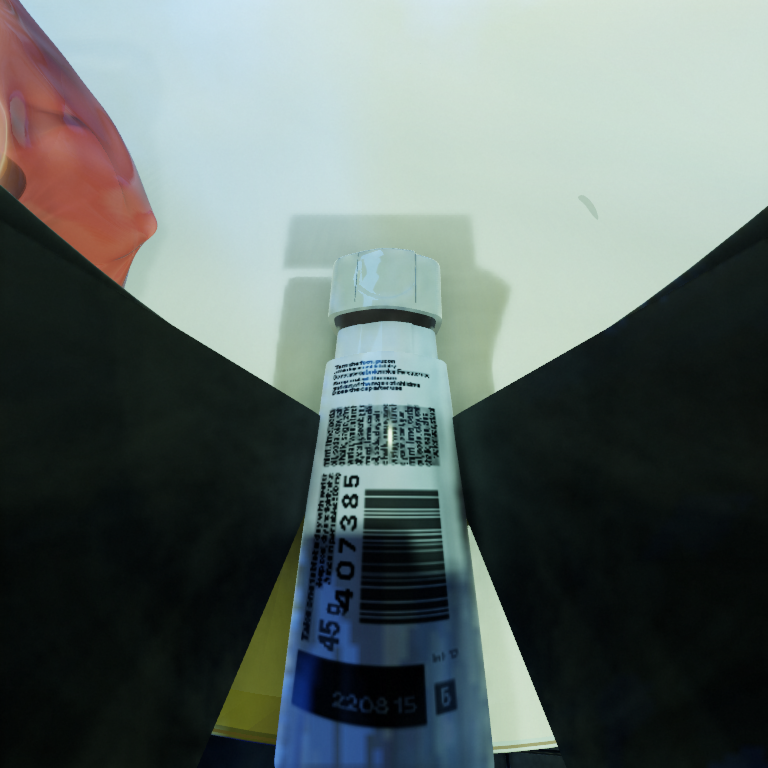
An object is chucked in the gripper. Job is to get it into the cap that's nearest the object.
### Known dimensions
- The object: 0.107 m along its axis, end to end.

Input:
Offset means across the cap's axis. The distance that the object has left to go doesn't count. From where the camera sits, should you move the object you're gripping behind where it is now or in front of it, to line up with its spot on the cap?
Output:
In front
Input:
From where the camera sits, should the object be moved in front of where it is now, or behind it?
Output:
in front
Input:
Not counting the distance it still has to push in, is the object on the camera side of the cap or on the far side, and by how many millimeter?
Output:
On the far side, 3.5 mm.
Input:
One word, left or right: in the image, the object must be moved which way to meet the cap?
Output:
left
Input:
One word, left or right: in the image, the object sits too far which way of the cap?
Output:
right
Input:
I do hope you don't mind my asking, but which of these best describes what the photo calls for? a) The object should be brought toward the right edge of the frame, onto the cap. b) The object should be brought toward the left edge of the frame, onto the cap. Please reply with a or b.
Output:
b
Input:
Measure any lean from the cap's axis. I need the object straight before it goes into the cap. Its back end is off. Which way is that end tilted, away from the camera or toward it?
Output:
Toward the camera.
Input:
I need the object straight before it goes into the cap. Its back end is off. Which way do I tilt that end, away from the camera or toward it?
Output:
Away from the camera.
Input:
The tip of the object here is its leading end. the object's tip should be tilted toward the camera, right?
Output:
yes
